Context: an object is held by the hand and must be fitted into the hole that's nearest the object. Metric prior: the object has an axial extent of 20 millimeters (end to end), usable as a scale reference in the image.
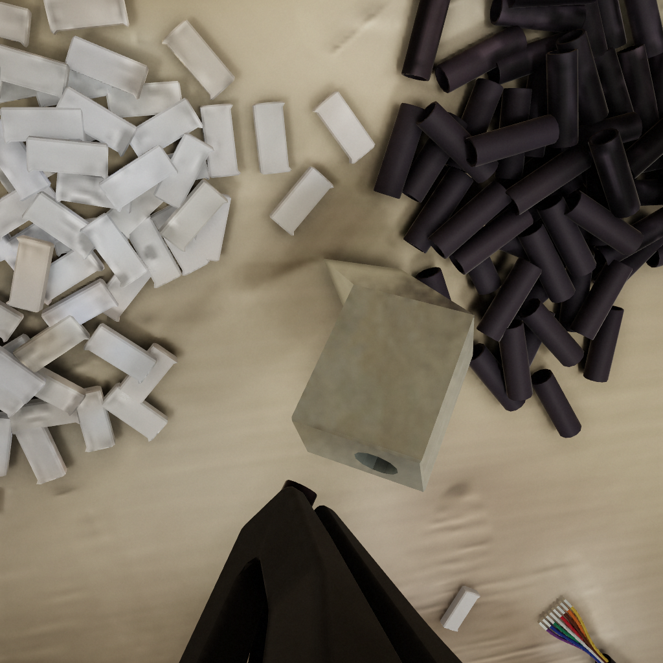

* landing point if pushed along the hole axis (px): (318, 448)
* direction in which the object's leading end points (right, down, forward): [0.42, -0.83, 0.36]
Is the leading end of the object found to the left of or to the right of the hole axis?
left
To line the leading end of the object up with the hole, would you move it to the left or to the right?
right
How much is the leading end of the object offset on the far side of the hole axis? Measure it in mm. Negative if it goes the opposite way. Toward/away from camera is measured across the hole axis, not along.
6.1
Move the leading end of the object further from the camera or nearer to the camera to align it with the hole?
nearer
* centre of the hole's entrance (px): (375, 463)
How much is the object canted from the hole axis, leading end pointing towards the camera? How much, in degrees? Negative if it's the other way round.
4
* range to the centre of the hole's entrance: 12.8 cm
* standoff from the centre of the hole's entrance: 8.2 mm
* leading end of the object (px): (301, 487)
